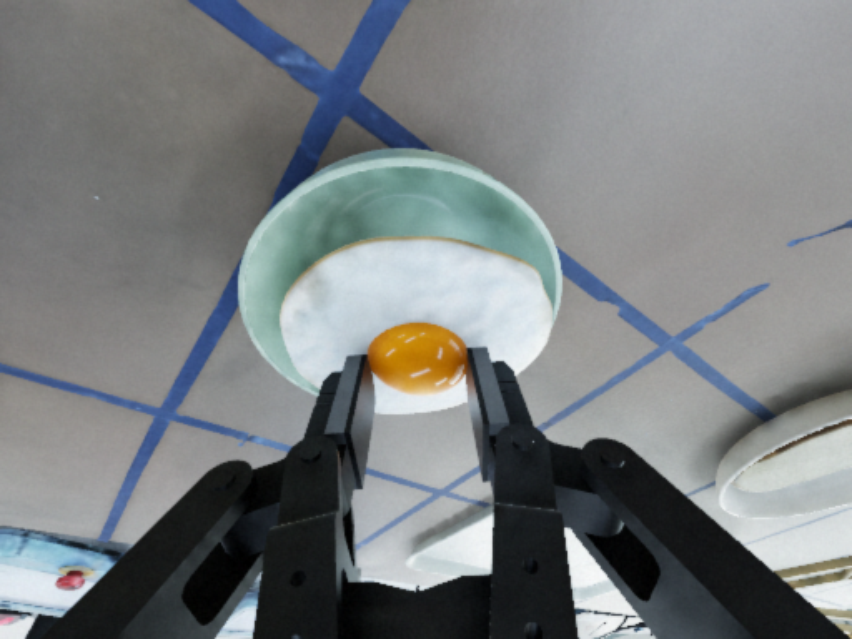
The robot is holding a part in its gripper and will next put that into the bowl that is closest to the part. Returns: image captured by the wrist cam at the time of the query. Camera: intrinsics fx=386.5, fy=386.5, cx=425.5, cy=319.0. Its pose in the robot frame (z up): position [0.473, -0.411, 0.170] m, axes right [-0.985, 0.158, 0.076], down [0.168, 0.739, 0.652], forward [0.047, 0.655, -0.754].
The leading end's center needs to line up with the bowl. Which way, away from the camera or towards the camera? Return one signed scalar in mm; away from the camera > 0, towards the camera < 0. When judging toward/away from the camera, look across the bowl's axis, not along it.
-0.4
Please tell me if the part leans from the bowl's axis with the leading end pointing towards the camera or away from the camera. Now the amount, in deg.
Towards, 7°
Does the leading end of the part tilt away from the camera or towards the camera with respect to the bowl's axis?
Towards
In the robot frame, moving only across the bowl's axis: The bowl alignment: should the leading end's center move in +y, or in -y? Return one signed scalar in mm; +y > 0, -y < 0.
-0.9
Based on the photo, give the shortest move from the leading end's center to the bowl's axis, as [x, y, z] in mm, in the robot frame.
[4.6, -0.9, 0.0]
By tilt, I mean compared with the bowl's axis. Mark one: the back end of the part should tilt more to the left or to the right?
right
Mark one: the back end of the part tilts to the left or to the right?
left
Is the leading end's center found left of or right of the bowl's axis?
Right
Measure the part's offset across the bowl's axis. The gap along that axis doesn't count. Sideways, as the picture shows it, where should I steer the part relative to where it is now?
Further left
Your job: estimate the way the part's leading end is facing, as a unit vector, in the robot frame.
[-0.04, -0.12, -0.99]
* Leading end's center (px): [419, 339]
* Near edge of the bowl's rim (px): [392, 166]
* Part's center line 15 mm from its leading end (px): [421, 374]
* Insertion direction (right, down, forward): [-0.08, -0.65, 0.75]
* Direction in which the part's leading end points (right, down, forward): [-0.05, -0.74, 0.67]
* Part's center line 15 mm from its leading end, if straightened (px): [422, 370]
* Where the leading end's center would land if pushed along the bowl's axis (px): [417, 319]
